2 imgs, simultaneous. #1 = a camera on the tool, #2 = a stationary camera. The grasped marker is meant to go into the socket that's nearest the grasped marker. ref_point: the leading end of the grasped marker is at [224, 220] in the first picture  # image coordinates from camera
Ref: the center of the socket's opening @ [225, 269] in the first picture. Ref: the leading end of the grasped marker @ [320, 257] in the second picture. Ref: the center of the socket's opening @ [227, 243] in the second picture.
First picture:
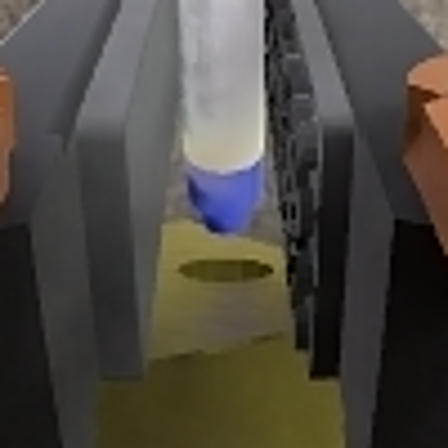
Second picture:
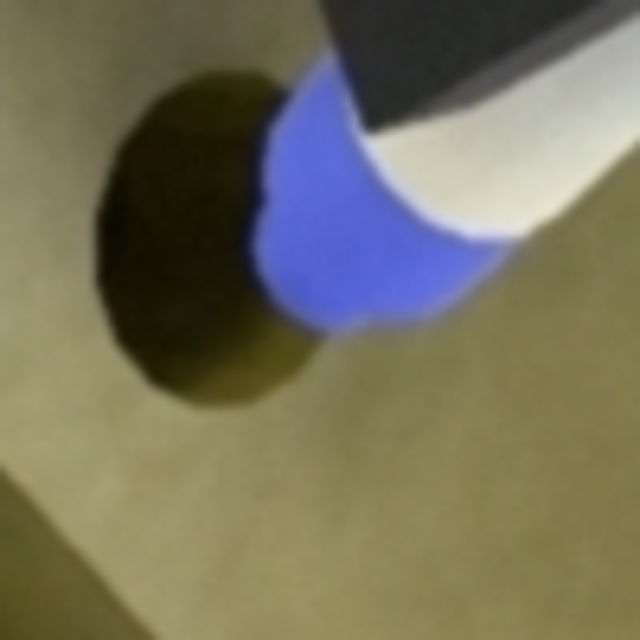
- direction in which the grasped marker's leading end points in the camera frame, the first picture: [0.03, 0.85, 0.53]
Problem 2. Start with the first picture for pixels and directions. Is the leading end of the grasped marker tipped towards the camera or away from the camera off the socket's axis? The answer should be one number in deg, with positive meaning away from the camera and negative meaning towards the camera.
+30
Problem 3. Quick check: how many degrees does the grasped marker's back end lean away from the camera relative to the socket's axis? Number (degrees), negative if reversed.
-30
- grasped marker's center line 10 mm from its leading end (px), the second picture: [428, 144]
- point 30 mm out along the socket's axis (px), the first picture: [224, 65]
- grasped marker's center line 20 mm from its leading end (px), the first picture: [222, 107]
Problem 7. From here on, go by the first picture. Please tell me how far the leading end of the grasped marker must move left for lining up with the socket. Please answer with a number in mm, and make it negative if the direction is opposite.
0.0
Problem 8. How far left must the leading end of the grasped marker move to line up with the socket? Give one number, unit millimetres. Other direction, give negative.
0.0
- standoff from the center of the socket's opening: 7.4 mm
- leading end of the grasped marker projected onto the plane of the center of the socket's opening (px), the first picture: [225, 269]
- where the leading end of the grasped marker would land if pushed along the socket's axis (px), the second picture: [228, 242]
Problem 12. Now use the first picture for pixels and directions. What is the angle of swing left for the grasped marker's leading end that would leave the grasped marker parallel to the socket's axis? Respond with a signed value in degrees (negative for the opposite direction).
0
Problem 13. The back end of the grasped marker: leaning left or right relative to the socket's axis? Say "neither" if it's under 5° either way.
neither
